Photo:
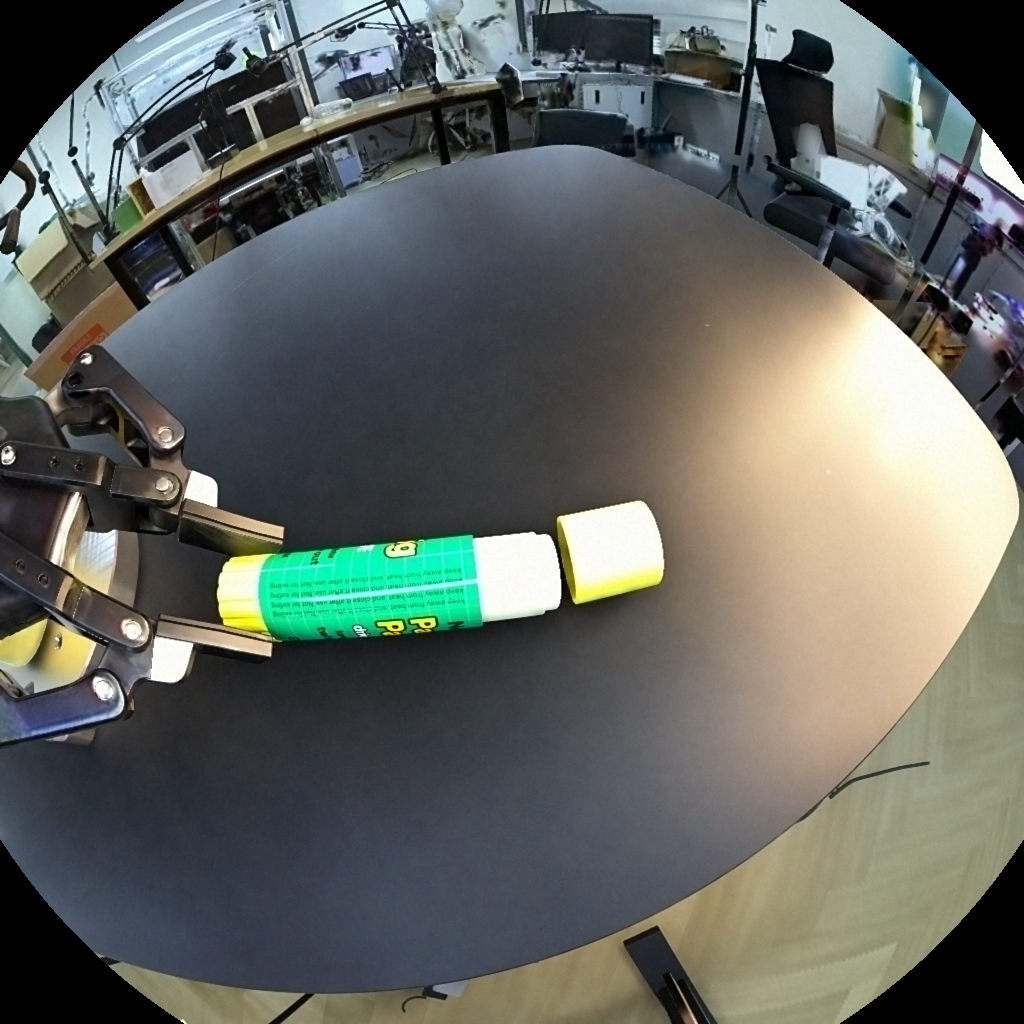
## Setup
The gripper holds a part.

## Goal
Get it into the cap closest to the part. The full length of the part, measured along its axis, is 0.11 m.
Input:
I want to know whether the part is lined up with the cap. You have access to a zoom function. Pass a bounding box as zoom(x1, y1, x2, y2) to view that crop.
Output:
zoom(210, 300, 670, 760)
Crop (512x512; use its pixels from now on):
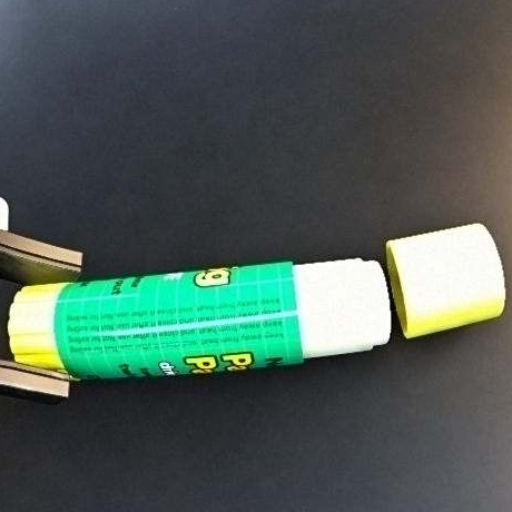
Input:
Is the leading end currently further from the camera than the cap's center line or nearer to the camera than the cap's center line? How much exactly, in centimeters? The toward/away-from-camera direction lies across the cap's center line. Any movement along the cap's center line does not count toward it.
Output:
Can't tell exactly from this view: somewhere between 0.7 cm nearer and 0.7 cm further. I'd look again from closer, or from another side.
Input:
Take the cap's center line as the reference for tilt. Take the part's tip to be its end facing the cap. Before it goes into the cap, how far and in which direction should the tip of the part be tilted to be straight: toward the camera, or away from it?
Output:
7° toward the camera
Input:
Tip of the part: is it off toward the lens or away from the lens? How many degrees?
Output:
Away from the lens, 7°
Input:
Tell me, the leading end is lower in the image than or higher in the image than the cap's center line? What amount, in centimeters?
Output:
Lower, 0.3 cm
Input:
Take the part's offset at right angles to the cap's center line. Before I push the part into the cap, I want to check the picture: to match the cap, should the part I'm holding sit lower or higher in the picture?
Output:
higher
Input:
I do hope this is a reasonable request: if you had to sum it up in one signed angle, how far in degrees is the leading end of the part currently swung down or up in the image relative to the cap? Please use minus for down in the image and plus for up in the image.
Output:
-4°
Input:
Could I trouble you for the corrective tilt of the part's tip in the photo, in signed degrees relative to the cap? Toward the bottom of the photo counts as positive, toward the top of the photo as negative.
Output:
-4°
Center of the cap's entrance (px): (396, 290)
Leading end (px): (380, 302)
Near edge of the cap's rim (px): (402, 288)
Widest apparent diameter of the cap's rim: 91 px
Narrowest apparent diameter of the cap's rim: 10 px
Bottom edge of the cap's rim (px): (405, 334)
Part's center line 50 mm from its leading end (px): (211, 321)
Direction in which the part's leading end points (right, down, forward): [0.99, -0.10, 0.12]
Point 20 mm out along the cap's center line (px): (332, 303)
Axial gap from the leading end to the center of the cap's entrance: 0.6 cm
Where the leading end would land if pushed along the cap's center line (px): (399, 298)
